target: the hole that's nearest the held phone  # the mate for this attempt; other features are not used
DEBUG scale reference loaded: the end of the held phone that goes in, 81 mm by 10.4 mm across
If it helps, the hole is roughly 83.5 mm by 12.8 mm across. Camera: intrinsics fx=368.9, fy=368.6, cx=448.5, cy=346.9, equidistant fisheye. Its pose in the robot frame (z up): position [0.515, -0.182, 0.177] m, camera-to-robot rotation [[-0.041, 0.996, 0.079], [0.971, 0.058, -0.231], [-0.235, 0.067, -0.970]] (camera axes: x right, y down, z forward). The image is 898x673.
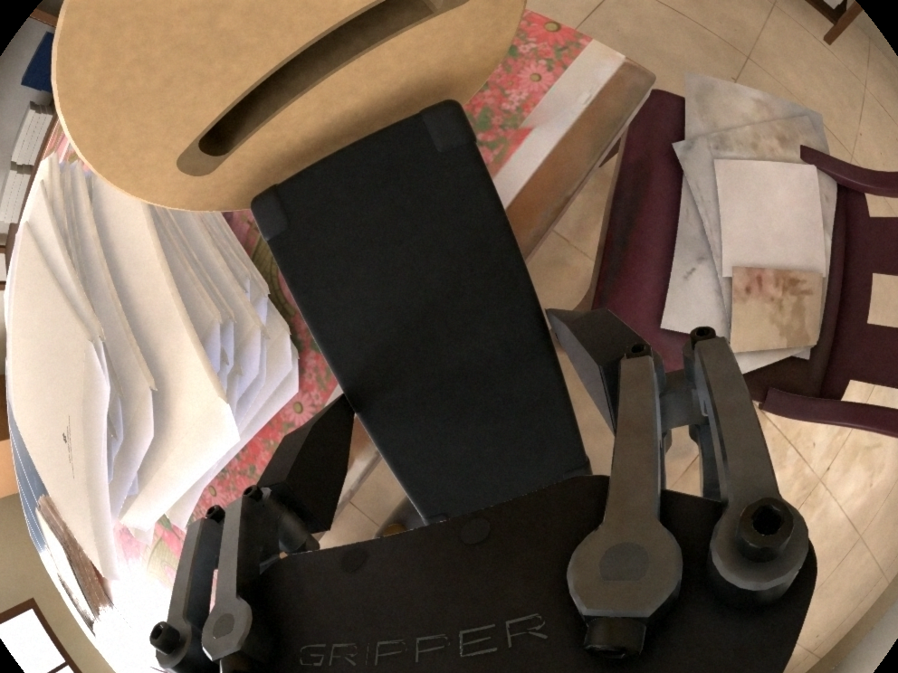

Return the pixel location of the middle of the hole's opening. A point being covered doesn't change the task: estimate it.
(309, 66)
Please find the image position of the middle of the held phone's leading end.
(344, 144)
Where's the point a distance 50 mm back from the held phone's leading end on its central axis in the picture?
(404, 275)
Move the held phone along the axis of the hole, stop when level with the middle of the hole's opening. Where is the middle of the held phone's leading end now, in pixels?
(336, 126)
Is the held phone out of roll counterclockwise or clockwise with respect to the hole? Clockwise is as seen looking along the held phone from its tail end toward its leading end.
clockwise
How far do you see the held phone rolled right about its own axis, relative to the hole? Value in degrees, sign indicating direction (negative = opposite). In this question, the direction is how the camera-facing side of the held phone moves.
5
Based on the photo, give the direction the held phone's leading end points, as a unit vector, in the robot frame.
[-0.87, -0.36, 0.34]
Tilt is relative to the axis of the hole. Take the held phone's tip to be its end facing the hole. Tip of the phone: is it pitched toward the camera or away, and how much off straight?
Toward, 21°
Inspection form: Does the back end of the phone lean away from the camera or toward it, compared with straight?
The back end leans 21° away from the camera.
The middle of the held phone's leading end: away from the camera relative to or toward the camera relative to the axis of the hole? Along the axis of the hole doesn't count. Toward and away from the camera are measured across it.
away
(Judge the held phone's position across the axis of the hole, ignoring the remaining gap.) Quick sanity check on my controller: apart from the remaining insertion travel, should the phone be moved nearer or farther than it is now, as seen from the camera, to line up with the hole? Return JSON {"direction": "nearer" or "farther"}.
{"direction": "nearer"}
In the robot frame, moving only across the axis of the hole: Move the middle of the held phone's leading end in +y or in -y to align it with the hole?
+y
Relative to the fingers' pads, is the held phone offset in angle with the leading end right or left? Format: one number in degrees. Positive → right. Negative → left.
1
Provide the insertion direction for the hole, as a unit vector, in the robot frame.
[-0.88, -0.48, 0.00]
